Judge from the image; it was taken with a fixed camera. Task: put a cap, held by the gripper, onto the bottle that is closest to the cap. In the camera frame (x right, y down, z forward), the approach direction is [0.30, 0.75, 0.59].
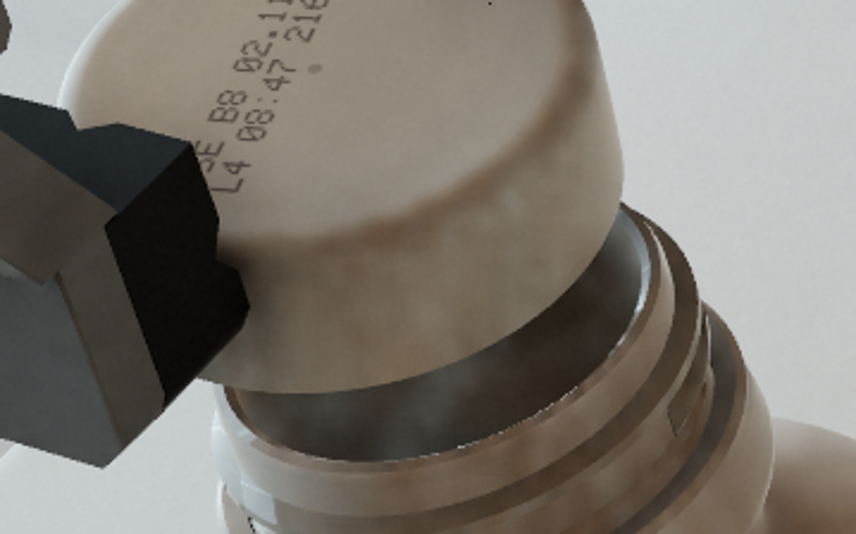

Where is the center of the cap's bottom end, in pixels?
[353, 208]
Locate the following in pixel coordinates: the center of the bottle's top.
[433, 316]
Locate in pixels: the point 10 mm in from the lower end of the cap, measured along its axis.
[326, 100]
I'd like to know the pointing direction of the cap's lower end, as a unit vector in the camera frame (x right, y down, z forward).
[0.20, 0.71, 0.68]
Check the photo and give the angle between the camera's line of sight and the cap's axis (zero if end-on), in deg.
50.0
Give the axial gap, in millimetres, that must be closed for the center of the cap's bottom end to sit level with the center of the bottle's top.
6.1 mm
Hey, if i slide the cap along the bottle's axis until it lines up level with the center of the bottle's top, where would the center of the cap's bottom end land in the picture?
[378, 275]
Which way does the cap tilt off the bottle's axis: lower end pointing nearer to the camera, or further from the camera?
Further
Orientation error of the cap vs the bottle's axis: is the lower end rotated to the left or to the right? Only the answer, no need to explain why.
Left
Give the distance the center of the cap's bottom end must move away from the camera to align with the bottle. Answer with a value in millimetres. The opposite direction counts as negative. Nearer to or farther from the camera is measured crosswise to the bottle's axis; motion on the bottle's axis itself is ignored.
-7.2
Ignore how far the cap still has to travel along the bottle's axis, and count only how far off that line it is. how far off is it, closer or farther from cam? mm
farther, 7.2 mm
